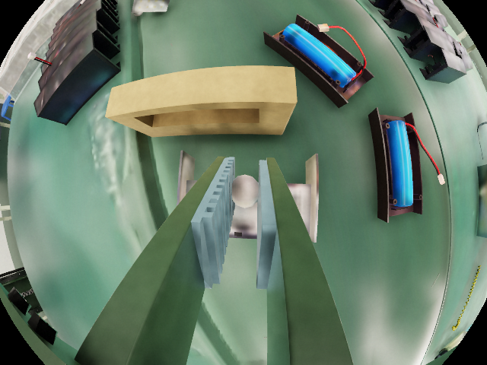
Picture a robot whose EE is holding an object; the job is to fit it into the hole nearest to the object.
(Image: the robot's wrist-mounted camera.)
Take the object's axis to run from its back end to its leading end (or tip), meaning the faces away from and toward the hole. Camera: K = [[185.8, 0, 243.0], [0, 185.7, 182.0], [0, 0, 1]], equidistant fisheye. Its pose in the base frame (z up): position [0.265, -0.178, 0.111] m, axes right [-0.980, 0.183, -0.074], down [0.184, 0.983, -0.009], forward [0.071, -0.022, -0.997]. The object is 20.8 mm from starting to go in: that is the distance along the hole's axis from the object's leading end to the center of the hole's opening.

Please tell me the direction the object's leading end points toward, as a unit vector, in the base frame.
[-0.21, -0.97, -0.09]
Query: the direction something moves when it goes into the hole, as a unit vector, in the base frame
[-0.21, -0.98, 0.00]
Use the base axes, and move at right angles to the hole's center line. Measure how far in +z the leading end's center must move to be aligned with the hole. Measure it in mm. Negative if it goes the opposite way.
3.6
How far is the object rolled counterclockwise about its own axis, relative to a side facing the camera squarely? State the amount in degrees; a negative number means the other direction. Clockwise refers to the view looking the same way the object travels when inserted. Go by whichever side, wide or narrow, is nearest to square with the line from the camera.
2.7
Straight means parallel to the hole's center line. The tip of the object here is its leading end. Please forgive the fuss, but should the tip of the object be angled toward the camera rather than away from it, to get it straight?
Yes
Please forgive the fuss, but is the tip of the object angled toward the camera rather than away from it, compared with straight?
No
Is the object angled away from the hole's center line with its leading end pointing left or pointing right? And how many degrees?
1.1 degrees right
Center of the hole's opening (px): [195, 117]
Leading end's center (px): [249, 155]
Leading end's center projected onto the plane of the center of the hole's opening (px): [250, 118]
